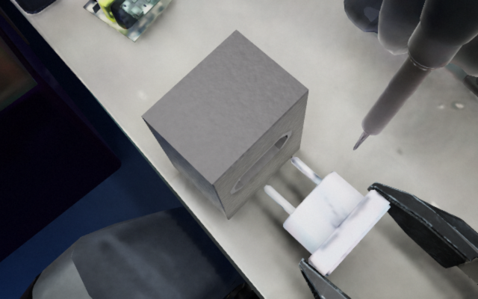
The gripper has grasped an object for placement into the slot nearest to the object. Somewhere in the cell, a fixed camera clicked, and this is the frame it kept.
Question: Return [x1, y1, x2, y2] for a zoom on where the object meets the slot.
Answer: [150, 60, 350, 260]
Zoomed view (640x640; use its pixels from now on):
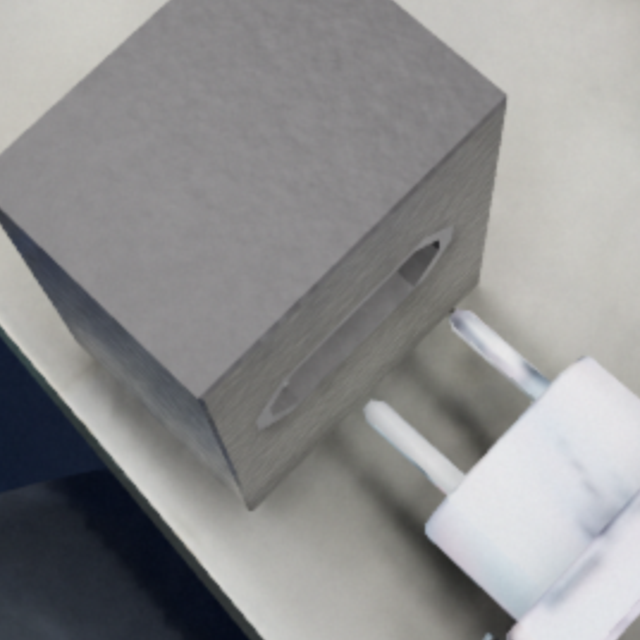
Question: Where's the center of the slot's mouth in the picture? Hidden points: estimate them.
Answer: (356, 327)
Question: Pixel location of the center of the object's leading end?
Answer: (411, 359)
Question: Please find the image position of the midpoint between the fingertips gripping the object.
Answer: (585, 514)
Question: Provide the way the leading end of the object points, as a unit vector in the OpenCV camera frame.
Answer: [-0.71, -0.65, 0.27]
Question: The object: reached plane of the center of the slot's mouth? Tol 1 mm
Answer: No
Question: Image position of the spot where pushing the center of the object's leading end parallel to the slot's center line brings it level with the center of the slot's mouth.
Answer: (365, 318)
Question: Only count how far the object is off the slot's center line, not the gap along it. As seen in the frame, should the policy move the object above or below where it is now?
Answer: Below
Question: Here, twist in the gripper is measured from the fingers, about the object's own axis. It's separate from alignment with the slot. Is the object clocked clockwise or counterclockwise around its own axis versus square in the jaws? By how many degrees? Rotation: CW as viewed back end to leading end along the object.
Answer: Counterclockwise, 8 deg
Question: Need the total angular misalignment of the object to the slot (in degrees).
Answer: 0 deg
